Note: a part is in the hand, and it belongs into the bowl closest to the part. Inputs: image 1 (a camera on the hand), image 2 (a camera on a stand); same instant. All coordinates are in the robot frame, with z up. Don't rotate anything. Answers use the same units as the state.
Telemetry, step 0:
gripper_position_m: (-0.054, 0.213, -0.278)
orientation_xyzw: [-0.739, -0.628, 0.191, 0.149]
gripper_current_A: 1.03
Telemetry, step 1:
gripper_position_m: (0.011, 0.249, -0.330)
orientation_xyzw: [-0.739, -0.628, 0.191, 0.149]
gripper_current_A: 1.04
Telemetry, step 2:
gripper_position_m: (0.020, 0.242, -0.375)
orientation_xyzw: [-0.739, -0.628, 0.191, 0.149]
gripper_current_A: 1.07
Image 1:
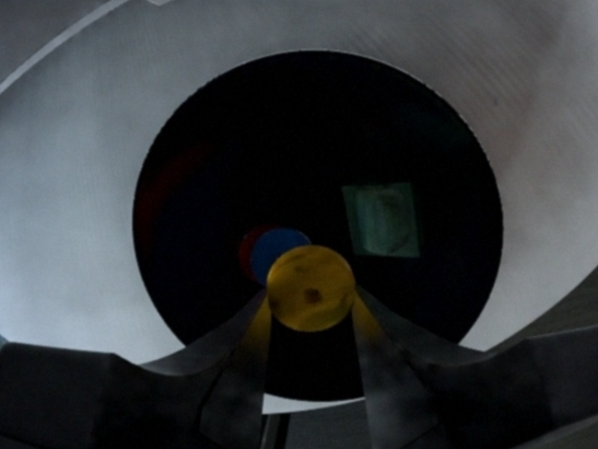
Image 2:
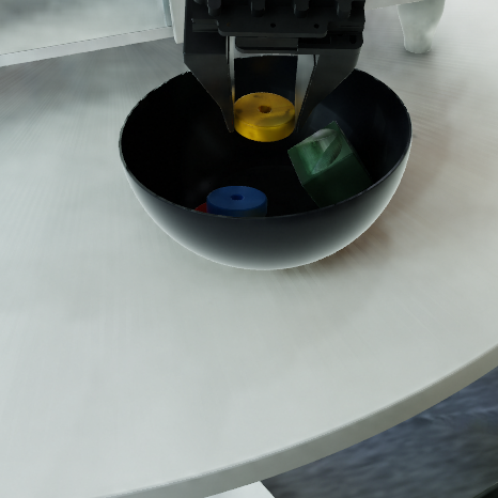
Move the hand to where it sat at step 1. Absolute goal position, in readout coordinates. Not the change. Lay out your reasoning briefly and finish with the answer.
Now at (0.020, 0.242, -0.375)
Move by (-0.009, 0.007, 0.045)
x: 0.020 - 0.009 = 0.011
y: 0.242 + 0.007 = 0.249
z: -0.375 + 0.045 = -0.330
Answer: (0.011, 0.249, -0.330)
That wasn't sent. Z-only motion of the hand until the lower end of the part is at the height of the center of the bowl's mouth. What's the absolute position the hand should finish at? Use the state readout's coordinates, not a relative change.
(0.020, 0.242, -0.380)
